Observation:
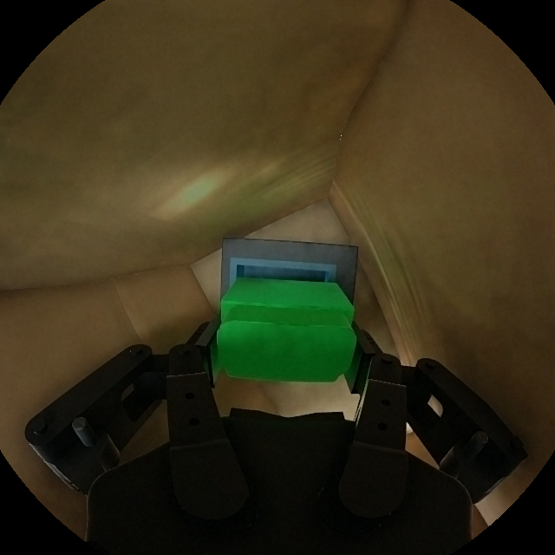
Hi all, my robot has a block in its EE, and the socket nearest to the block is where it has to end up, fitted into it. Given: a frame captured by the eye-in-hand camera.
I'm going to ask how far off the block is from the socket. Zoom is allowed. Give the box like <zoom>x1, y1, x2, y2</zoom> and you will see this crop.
<zoom>210, 250, 400, 440</zoom>
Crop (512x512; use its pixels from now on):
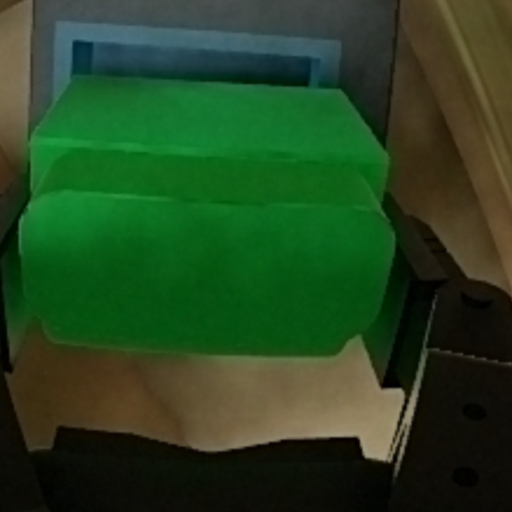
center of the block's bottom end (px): (200, 198)
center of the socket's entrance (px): (186, 166)
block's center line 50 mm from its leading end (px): (200, 335)
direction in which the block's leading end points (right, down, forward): [0.03, -0.28, 0.96]
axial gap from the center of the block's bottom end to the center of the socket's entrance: 9.0 mm
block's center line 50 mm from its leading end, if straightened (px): (175, 295)
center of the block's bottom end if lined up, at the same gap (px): (182, 176)
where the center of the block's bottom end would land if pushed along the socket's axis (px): (203, 187)
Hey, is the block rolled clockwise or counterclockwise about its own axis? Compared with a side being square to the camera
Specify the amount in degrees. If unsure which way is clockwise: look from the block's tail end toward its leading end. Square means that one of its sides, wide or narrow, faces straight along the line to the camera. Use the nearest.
clockwise, 3.4 deg
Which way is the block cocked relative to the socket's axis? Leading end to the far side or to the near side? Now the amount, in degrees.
near side, 7.5 deg
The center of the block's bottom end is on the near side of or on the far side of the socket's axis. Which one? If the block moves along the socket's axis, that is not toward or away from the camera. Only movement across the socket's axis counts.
far side
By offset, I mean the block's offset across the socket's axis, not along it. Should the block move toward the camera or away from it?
toward
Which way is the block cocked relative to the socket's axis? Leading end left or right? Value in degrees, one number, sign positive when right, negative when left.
-7.1
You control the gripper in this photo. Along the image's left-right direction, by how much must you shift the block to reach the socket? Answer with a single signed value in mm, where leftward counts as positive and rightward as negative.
+5.7 mm
